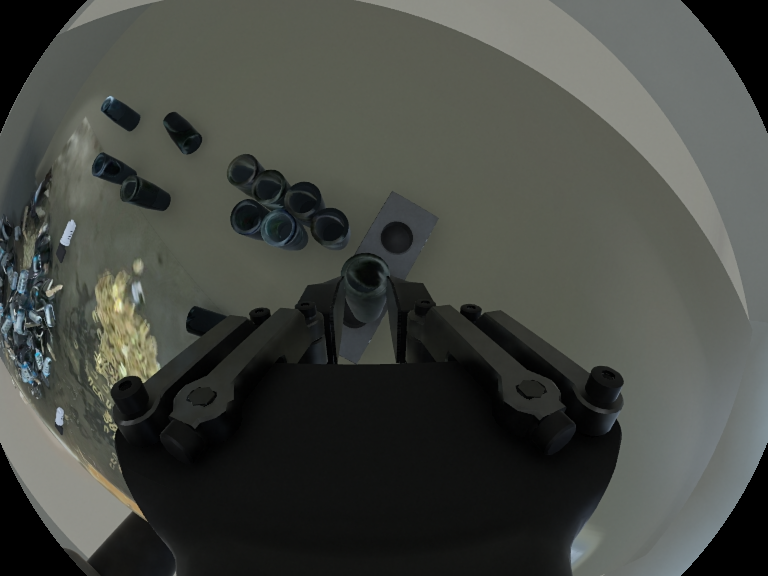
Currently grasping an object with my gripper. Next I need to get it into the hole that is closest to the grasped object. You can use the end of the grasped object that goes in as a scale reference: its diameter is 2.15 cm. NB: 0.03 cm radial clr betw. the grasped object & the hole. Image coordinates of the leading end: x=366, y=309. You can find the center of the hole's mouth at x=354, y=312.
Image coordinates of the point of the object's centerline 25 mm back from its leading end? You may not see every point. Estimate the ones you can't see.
x=366, y=294
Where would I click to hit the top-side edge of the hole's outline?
x=354, y=295
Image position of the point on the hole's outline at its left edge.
x=338, y=312
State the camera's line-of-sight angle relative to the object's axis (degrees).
19
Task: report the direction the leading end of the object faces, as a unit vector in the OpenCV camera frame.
[-0.04, 0.39, 0.92]
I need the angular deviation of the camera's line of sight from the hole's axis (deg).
7
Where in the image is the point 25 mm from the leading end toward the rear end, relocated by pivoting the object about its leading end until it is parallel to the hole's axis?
x=367, y=313
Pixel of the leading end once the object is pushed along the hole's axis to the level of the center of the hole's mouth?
x=366, y=307
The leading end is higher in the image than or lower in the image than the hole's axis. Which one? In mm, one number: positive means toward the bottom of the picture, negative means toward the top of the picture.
-3
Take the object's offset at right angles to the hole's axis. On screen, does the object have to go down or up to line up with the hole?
Down
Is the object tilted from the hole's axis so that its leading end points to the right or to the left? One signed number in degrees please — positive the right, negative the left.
+1
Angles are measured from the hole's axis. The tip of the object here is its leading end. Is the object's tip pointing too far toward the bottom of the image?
Yes
